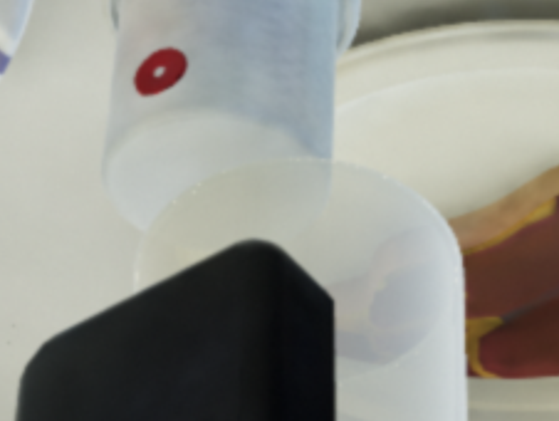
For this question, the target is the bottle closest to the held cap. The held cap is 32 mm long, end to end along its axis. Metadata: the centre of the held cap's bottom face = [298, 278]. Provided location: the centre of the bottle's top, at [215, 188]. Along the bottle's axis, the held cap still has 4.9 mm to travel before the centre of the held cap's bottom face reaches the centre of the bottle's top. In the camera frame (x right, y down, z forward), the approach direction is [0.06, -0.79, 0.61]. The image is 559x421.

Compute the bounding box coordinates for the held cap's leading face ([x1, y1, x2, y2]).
[133, 155, 462, 389]
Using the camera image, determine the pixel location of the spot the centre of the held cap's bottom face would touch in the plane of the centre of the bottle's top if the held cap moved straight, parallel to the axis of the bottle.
[301, 226]
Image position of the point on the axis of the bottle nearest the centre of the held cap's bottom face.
[210, 241]
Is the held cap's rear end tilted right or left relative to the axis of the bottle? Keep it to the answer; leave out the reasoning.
Right
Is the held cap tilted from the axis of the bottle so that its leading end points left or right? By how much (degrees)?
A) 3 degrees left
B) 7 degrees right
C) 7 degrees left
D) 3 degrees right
A
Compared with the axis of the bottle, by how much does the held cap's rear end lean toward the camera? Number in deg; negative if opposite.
10
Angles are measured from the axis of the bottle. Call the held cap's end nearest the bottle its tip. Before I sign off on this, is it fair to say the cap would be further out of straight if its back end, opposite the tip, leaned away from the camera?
No
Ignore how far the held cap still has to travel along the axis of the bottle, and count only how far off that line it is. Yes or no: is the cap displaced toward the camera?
No
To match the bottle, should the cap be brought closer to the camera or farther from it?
Closer
